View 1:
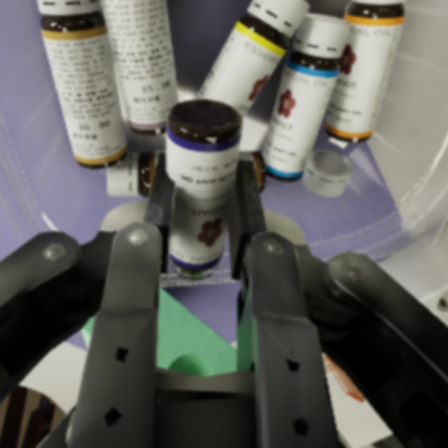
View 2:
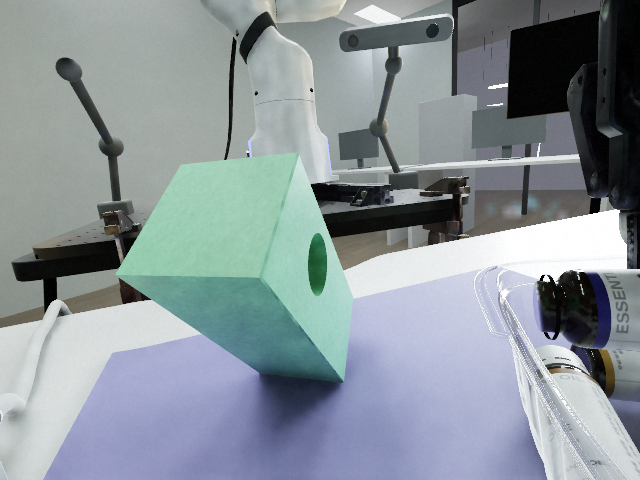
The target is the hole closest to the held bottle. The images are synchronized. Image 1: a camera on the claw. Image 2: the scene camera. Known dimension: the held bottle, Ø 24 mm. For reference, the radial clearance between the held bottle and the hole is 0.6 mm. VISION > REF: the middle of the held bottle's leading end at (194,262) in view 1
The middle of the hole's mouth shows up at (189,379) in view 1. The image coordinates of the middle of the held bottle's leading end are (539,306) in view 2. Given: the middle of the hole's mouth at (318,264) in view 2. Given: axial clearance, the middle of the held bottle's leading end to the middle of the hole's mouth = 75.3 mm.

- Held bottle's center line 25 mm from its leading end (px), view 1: (197,219)
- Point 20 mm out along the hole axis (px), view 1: (188,359)
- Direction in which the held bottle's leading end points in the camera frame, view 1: [-0.07, 0.83, 0.56]
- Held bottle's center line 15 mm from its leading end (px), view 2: (596,308)
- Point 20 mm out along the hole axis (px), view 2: (368,264)
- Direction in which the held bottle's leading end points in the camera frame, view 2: [-0.93, 0.03, 0.36]
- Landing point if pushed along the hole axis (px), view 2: (317,297)
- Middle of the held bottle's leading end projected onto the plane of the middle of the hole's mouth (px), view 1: (196,353)

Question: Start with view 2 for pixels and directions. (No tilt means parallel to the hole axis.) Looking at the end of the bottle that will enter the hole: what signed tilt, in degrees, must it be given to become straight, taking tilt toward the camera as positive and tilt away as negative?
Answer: 3.9°

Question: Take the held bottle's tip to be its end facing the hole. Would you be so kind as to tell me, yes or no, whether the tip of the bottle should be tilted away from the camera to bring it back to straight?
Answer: No

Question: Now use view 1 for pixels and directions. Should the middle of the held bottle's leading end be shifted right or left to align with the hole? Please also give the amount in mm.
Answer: 4.2 mm left
